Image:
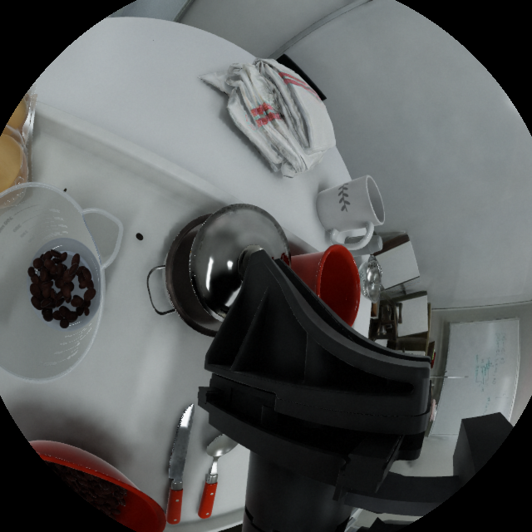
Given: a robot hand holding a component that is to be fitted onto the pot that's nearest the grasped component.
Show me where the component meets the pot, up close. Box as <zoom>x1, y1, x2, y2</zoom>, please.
<zoom>60, 130, 330, 400</zoom>
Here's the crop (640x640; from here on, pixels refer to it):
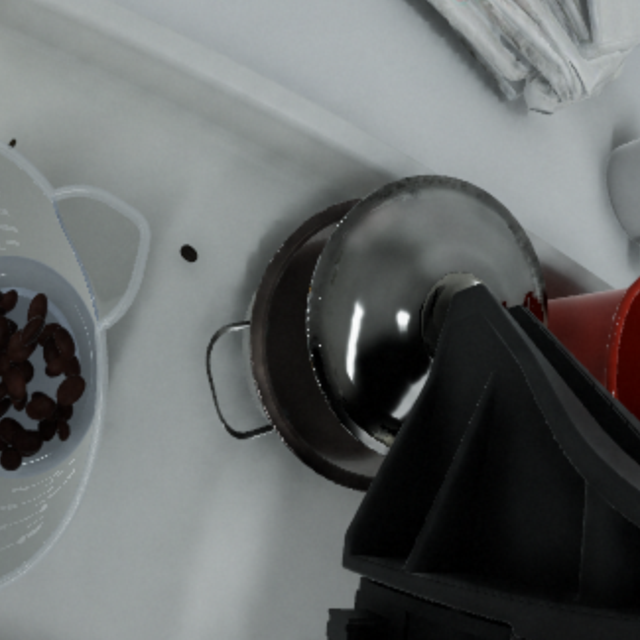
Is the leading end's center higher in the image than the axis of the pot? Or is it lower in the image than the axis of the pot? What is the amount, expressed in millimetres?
5.0 mm higher
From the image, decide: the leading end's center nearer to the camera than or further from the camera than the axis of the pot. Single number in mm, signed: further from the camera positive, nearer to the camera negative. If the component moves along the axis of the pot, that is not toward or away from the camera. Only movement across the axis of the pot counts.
9.8
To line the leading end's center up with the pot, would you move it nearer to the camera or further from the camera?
nearer
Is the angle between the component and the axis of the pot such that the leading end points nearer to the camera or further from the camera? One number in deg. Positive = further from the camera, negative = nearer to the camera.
1
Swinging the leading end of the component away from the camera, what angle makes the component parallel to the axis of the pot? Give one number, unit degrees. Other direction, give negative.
-1
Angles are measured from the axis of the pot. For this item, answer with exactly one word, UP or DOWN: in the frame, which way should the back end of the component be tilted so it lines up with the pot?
UP
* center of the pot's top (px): (398, 343)
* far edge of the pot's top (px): (507, 327)
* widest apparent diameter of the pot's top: 297 px
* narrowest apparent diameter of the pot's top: 258 px
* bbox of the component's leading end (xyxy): [305, 175, 546, 464]
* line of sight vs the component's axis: 36°
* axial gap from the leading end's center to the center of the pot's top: 14.9 mm
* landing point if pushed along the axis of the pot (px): (420, 325)
